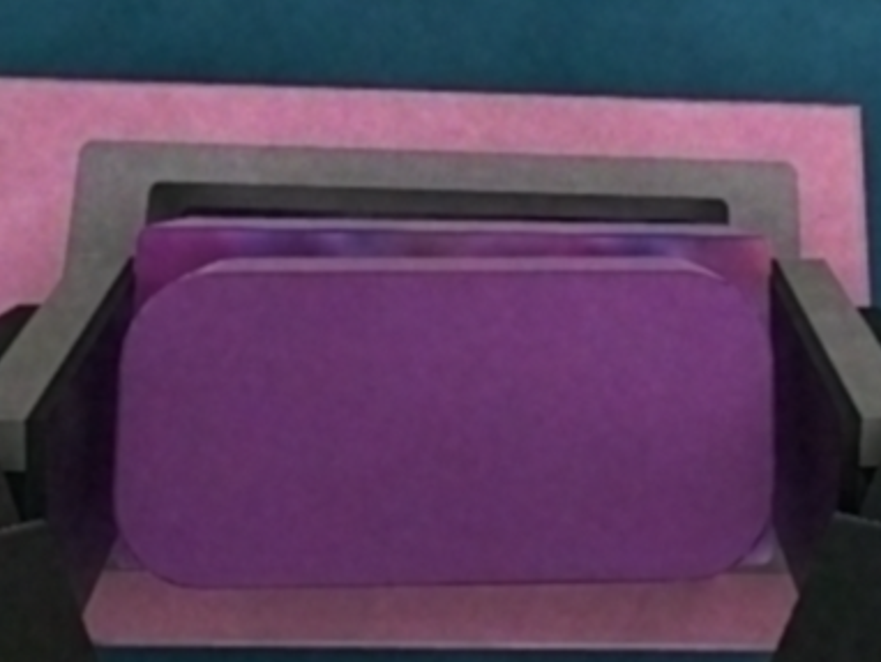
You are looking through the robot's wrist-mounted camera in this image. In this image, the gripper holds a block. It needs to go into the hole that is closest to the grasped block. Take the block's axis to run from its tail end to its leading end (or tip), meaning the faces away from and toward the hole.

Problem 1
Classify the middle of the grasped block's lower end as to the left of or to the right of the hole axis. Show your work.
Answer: Leading end at (457,365), hole at (435,353)
Gap along the axis ≈ 5.3 mm
Pushed straight in, it lands at (457,366)
Its miss has a component of 22.7 px right
Scale that way ≈ 8.9 px/mm
Offset = 22.7 / 8.9 = 2.6 mm
Answer: Right

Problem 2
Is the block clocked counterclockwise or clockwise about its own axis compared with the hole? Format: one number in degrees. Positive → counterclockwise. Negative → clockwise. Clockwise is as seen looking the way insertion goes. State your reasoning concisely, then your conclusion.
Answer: Across its leading end, its midline runs from (171,363) to (736,367)
Matched to the hole, that would run from (172,359) to (736,371)
So it's rolled about 1° counterclockwise
Answer: 1

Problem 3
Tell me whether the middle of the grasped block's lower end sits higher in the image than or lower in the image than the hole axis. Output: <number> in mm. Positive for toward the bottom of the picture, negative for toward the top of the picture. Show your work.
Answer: Leading end at (457,365), hole at (435,353)
Gap along the axis ≈ 5.3 mm
Pushed straight in, it lands at (457,366)
Its miss has a component of 13.7 px toward the bottom of the picture
Scale that way ≈ 9.32 px/mm
Offset = 13.7 / 9.32 = 1.5 mm
Answer: 1.5

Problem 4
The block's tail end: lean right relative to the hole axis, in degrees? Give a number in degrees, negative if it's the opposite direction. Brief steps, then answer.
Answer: Leading end at (457,365)
30 mm back along its center line: (458,413)
If it were straight, that would be at (460,355)
The difference has a component of 0.4 px left
At about 11.2 px/mm, that's 0.4 / 11.2 = 0.0 mm
Its tail end leans asin(0.0 / 30) = 0° that way
Answer: 0

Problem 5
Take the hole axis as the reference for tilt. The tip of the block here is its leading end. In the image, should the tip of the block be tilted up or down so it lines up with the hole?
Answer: down

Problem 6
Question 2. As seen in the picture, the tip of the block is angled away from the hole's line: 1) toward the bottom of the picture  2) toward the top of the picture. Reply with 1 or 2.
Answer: 2

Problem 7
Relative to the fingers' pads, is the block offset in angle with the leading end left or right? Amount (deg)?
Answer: 0°

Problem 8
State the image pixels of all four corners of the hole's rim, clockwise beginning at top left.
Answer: (149,180), (728,197), (735,532), (110,524)
